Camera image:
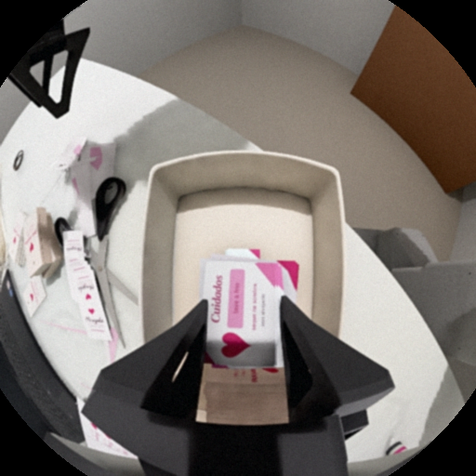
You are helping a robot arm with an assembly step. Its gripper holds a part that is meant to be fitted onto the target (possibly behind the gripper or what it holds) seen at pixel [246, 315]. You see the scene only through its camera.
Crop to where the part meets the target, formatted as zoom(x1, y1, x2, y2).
zoom(160, 210, 360, 410)
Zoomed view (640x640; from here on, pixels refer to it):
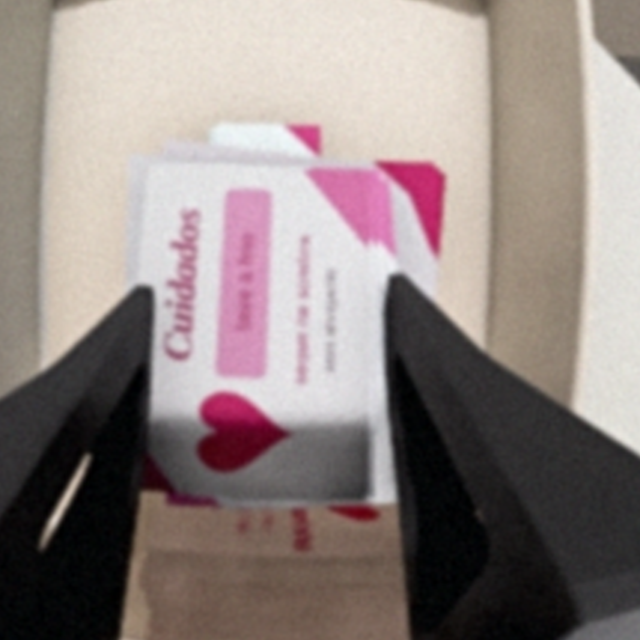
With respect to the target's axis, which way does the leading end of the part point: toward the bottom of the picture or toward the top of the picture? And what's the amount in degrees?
Down, 19°
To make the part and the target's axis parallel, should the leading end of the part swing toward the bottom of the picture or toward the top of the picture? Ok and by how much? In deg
Up, 19°
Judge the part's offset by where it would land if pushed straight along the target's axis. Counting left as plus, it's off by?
-1.0 mm
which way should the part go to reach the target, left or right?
left
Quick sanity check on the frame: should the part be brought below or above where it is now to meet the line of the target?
Below
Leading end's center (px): (284, 339)
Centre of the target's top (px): (277, 338)
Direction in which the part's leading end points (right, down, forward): [0.06, 0.46, 0.89]
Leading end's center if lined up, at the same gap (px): (278, 367)
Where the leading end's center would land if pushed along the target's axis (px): (282, 314)
